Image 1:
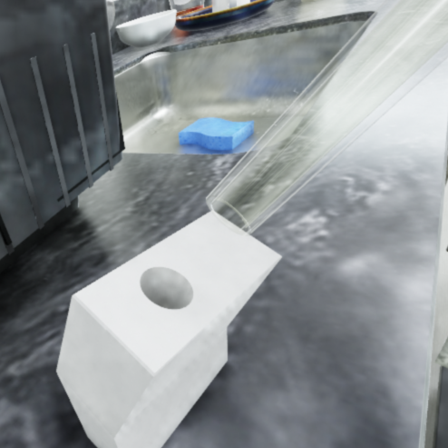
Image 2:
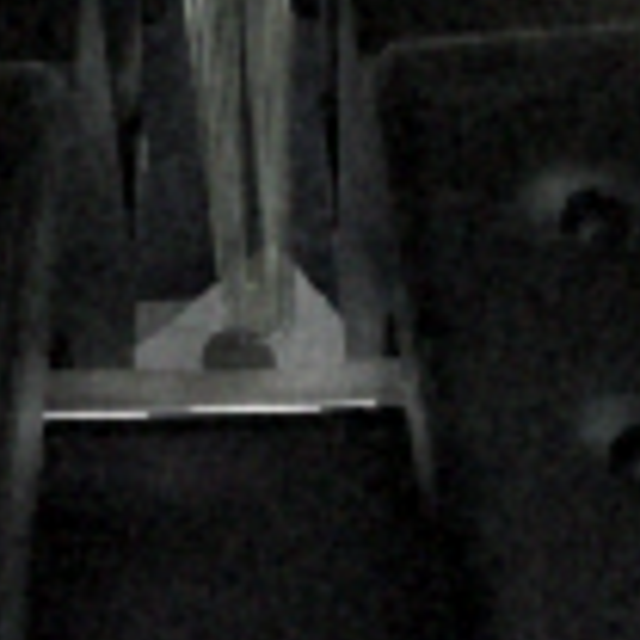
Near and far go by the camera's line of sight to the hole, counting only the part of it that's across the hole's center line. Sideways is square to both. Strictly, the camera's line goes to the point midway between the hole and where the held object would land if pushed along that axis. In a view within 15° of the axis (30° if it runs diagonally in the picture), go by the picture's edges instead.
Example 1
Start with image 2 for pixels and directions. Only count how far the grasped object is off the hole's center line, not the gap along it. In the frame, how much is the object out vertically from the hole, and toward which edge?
1.4 mm, toward the top edge

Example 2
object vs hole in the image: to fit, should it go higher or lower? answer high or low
low

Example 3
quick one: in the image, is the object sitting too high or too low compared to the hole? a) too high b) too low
a

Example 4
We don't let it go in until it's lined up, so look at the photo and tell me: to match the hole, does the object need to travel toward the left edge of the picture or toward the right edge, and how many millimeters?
Toward the right edge, 3.8 mm

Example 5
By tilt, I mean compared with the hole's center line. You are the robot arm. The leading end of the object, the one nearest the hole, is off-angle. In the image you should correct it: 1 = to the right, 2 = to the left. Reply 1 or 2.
2

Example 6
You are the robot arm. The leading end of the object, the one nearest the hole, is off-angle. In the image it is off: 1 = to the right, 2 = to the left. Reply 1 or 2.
1

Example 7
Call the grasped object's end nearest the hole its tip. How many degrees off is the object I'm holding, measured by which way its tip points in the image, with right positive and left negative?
18.5°
